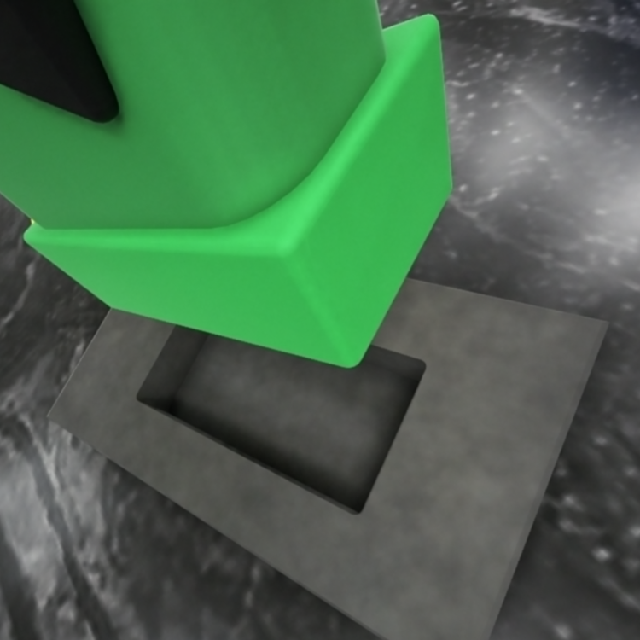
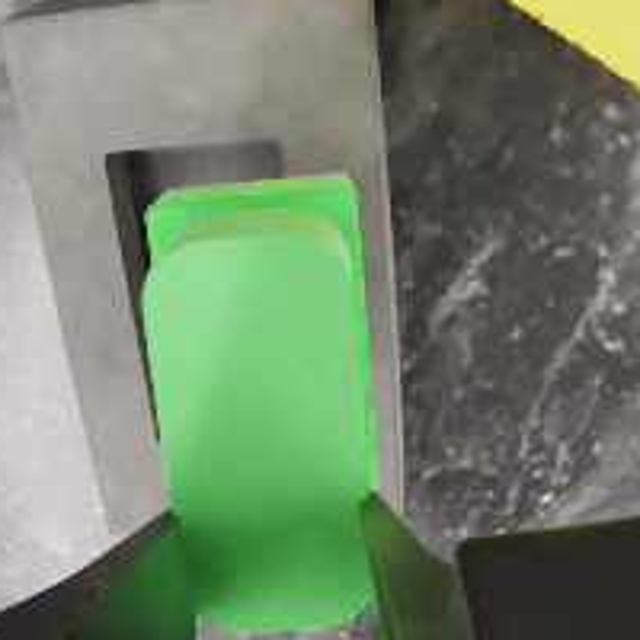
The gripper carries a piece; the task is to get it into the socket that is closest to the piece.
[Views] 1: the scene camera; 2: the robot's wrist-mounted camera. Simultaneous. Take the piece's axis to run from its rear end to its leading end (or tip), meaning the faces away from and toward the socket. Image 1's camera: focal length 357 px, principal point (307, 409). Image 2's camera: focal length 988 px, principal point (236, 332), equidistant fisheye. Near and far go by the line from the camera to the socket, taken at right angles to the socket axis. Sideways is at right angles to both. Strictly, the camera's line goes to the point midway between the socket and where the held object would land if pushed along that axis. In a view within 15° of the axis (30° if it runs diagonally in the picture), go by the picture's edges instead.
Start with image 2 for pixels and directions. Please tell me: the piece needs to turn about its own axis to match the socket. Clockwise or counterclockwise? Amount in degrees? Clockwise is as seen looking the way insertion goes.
0 degrees

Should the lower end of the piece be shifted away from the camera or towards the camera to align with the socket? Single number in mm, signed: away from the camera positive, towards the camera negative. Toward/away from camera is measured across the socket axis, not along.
6.3

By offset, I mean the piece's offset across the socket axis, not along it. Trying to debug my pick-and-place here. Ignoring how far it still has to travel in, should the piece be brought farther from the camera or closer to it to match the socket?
Farther

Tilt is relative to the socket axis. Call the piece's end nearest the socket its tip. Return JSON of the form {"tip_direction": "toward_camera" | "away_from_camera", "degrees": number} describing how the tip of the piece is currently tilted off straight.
{"tip_direction": "away_from_camera", "degrees": 12}

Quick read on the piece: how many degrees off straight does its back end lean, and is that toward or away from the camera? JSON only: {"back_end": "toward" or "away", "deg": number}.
{"back_end": "toward", "deg": 12}
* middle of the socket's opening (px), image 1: (262, 383)
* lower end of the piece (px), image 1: (243, 259)
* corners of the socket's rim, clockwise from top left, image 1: (195, 290), (428, 362), (358, 517), (134, 398)
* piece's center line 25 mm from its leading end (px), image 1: (129, 101)
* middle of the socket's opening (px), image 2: (213, 305)
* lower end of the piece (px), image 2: (274, 362)
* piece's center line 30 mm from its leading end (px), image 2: (266, 427)
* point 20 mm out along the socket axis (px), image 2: (192, 354)
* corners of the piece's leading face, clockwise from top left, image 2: (162, 190), (350, 172), (375, 518), (206, 529)
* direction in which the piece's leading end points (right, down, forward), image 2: [0.07, -0.28, 0.96]
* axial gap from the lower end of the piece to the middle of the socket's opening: 23.9 mm
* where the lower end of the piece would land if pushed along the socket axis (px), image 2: (290, 301)
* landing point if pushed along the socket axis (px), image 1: (290, 326)
